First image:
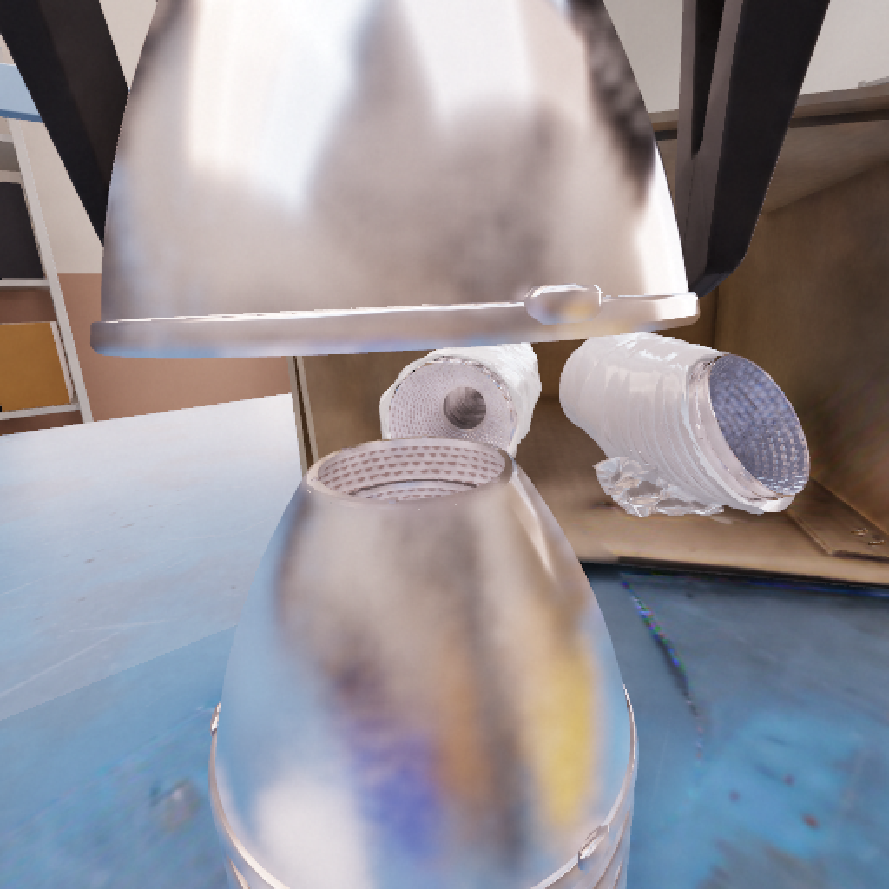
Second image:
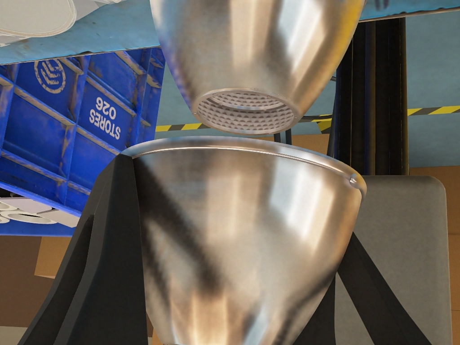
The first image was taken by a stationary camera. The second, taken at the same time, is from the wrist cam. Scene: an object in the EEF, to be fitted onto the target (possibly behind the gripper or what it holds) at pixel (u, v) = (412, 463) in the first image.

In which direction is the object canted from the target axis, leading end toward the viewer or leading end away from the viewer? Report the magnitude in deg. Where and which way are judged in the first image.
Toward, 1 deg
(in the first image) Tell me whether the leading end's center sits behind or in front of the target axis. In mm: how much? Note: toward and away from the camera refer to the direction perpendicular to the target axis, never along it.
In front, 2.8 mm
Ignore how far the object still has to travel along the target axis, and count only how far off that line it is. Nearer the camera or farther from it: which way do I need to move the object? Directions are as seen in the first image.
Farther from it.
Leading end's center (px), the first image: [407, 328]
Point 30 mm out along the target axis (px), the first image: [400, 255]
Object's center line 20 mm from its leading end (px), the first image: [396, 165]
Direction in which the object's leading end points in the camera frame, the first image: [0.05, 0.96, 0.27]
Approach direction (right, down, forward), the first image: [0.04, 0.96, 0.28]
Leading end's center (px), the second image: [238, 184]
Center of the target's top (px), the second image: [245, 115]
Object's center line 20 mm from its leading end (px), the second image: [231, 253]
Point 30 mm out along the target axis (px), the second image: [236, 214]
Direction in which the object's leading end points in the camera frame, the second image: [0.09, -0.95, 0.31]
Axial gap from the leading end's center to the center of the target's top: 20.4 mm
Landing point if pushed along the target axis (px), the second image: [243, 119]
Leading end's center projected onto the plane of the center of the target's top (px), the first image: [414, 469]
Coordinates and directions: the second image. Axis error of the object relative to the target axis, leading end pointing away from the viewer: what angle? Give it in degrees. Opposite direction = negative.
1
